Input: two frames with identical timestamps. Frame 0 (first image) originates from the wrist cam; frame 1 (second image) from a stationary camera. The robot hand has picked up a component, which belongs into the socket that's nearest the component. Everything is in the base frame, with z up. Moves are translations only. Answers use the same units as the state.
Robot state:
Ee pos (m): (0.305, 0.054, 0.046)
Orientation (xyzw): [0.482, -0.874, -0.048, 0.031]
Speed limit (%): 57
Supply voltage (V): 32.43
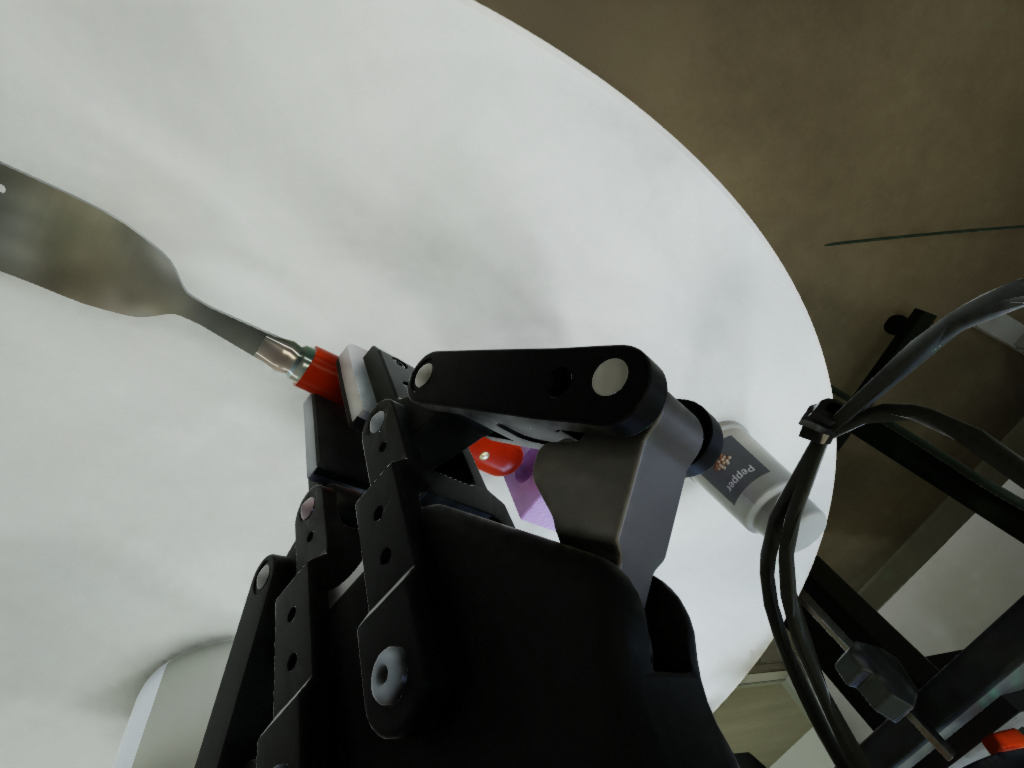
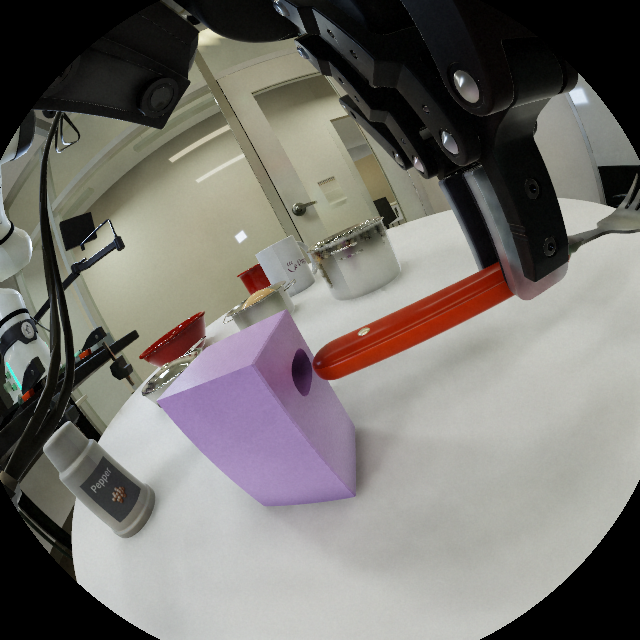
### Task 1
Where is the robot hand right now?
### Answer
(0.305, 0.054, 0.046)
